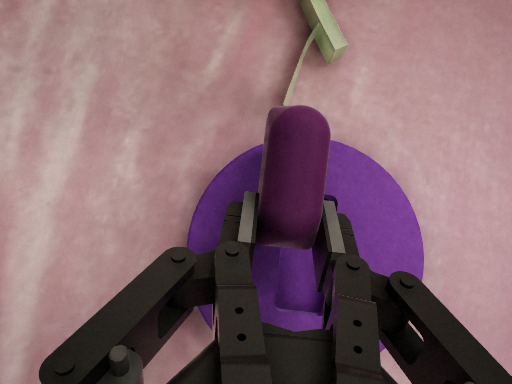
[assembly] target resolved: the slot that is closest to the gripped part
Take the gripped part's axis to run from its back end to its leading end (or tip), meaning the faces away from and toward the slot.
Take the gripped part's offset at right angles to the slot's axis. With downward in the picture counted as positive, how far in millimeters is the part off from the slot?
-34.3 mm

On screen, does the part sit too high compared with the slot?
Yes

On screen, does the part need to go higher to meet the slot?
No

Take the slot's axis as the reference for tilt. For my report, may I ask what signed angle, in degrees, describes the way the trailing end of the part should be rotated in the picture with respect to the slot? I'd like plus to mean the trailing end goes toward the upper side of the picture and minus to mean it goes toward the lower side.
+5°

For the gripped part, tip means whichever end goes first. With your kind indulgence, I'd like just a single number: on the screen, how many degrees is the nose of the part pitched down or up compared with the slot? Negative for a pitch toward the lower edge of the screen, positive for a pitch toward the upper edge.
+5°

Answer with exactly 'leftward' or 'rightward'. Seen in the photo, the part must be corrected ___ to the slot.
rightward
